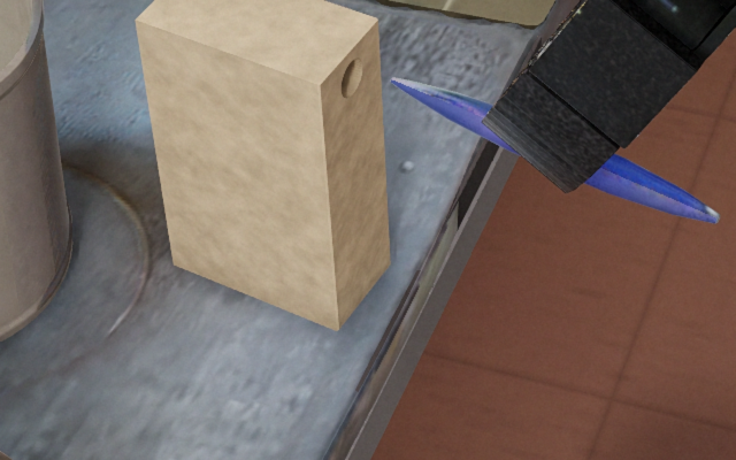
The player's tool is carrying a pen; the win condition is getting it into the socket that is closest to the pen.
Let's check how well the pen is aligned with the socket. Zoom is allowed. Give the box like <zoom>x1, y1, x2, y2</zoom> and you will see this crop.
<zoom>310, 0, 530, 220</zoom>
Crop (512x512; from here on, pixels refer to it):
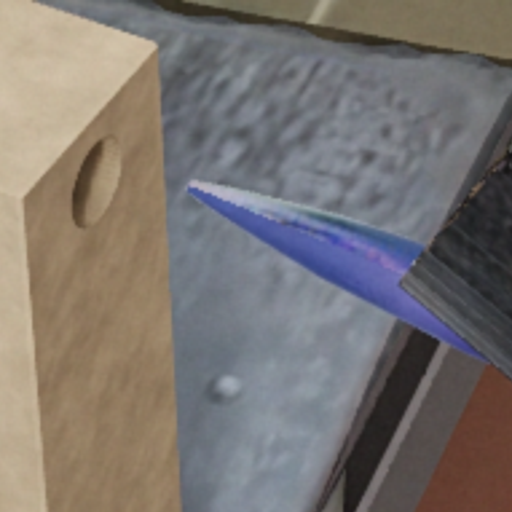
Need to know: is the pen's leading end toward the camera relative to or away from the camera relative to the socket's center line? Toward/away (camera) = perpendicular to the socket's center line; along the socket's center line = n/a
Toward
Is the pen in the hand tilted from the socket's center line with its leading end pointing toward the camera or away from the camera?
Toward
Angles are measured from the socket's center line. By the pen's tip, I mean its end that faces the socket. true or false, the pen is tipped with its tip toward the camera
true
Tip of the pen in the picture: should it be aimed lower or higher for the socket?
lower
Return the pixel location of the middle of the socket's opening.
(96, 182)
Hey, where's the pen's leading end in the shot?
(188, 185)
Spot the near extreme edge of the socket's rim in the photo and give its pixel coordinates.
(77, 175)
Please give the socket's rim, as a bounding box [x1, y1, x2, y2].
[71, 135, 121, 228]
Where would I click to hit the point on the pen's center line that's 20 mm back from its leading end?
(359, 258)
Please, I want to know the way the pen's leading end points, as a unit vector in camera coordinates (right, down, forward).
[-0.88, -0.40, 0.27]
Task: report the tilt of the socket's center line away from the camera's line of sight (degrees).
65.5°
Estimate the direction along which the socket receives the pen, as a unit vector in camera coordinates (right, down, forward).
[-0.86, -0.33, 0.38]
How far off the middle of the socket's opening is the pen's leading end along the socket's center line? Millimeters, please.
10.5 mm
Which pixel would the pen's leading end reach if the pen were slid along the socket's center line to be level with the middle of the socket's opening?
(101, 155)
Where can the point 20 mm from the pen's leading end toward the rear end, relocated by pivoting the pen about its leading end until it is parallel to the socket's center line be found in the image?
(357, 244)
